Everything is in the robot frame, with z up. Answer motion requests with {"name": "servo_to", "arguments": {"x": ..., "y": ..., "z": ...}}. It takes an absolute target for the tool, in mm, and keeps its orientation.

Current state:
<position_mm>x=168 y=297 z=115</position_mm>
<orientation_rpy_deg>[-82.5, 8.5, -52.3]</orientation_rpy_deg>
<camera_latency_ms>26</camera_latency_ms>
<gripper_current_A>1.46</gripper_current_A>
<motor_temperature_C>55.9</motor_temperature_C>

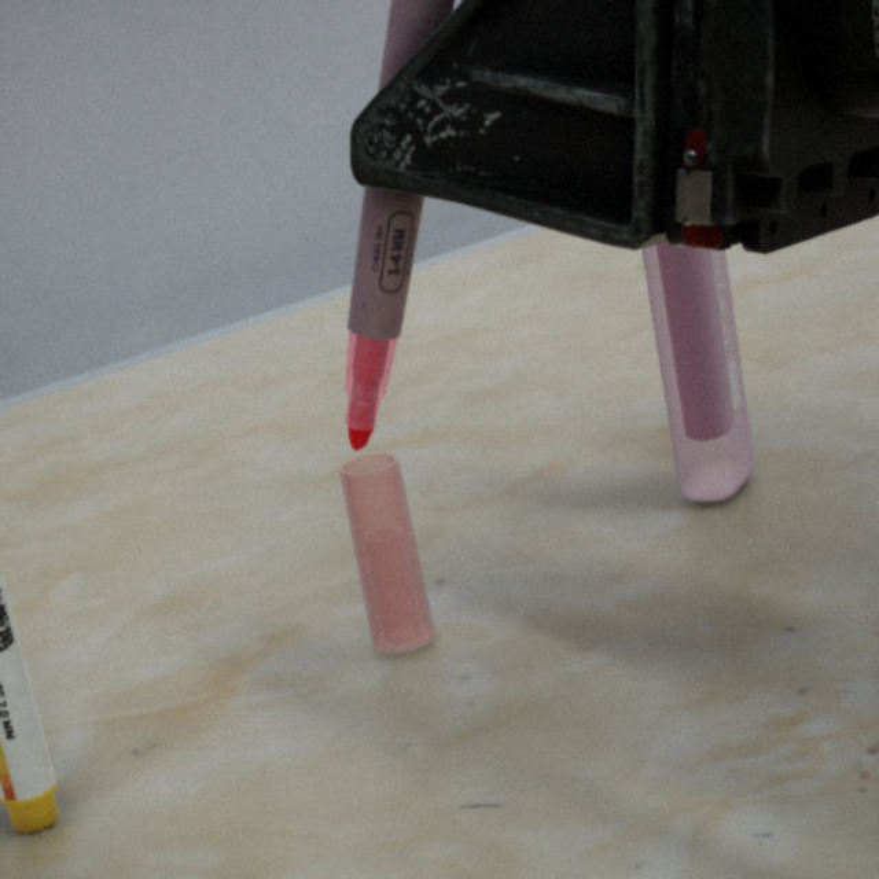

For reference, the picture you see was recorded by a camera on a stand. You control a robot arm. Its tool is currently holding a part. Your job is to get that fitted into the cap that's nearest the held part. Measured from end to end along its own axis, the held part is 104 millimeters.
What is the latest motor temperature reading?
55.9 C
